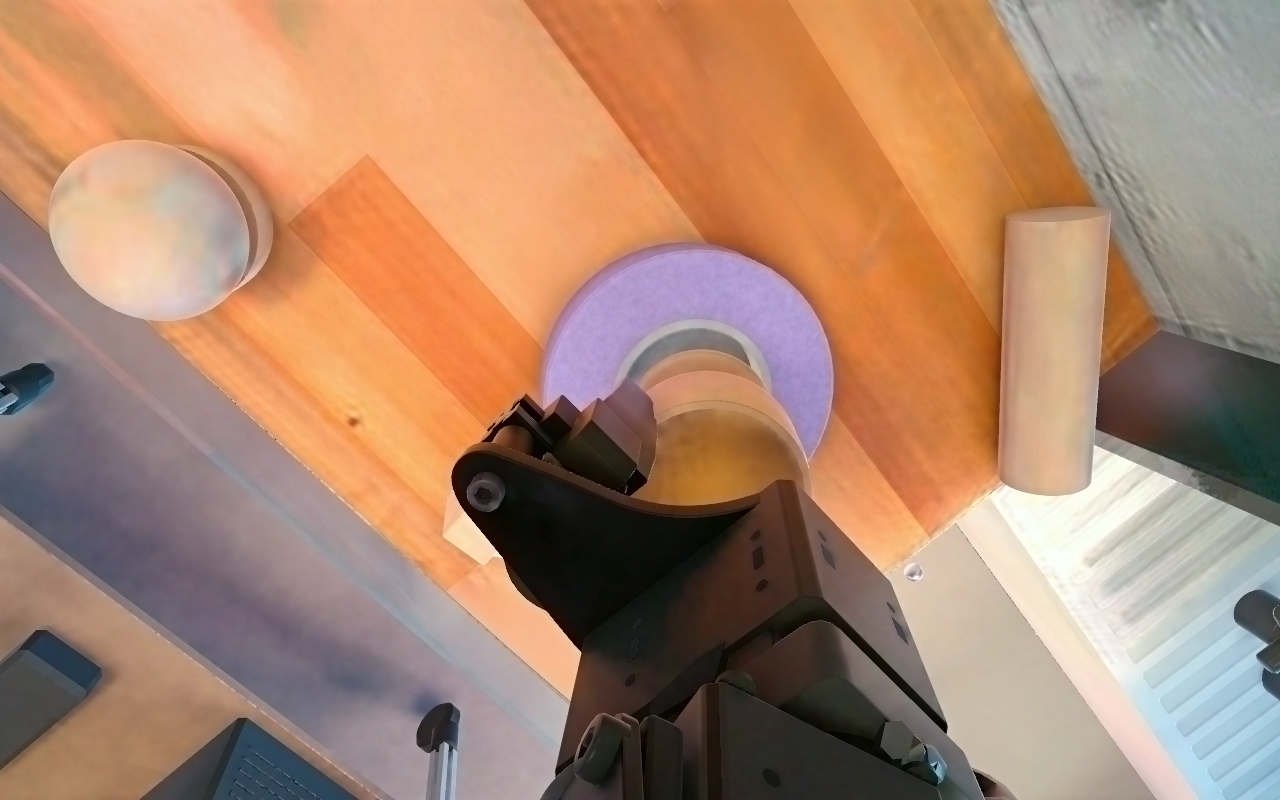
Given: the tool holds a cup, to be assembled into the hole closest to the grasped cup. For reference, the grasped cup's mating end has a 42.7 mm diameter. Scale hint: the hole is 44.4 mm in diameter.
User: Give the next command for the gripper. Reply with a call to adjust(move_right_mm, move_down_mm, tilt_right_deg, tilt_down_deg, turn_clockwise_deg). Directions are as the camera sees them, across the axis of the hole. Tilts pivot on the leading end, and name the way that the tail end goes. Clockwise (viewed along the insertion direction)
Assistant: adjust(0.2, -2.9, 12, 1, 0)
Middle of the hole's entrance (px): (692, 399)
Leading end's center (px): (700, 420)
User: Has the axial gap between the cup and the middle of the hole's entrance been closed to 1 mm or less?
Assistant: No
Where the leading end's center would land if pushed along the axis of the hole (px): (692, 408)
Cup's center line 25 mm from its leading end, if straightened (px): (723, 451)
